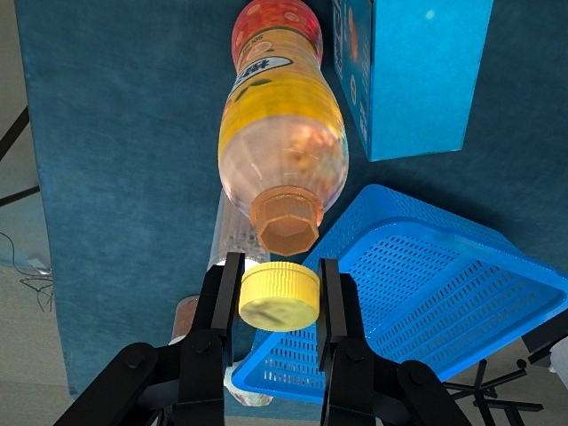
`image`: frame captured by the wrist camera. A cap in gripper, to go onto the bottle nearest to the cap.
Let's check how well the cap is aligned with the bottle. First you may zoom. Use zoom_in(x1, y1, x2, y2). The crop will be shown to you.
zoom_in(180, 170, 340, 330)
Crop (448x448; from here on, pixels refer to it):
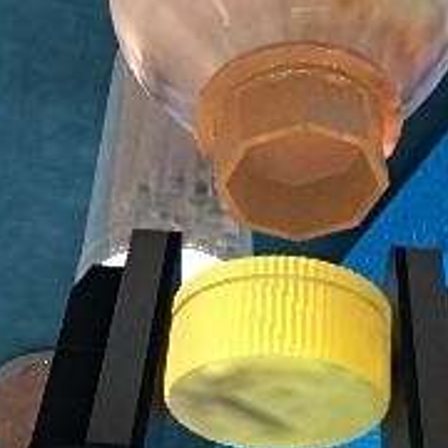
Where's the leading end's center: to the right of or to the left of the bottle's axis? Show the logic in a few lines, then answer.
Leading end at (281, 314), bottle at (302, 185)
Gap along the axis ≈ 15.9 mm
Pushed straight on, it lands at (276, 227)
Its miss has a component of 28.5 px to the left
Scale that way ≈ 6.83 px/mm
Offset = 28.5 / 6.83 = 4.2 mm
So: Left
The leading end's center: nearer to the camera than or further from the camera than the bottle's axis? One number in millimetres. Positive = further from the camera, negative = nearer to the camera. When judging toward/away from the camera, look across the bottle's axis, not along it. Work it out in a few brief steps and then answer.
Leading end at (281, 314), bottle at (302, 185)
Gap along the axis ≈ 15.9 mm
Pushed straight on, it lands at (276, 227)
Its miss has a component of 40.0 px further from the camera
Scale that way ≈ 4.56 px/mm
Offset = 40.0 / 4.56 = 8.8 mm
So: 8.8
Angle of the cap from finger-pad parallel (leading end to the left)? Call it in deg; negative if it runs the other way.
1
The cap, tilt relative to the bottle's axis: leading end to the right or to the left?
Right
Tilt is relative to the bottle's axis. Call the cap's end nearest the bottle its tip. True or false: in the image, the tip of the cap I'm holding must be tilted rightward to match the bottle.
False
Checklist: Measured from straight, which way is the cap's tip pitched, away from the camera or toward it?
The tip is pitched 6° toward the camera.
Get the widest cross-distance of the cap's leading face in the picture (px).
219 px
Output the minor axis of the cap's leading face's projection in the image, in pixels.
111 px
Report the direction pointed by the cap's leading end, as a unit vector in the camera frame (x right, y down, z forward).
[0.03, -0.76, 0.64]
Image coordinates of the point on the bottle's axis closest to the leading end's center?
(309, 273)
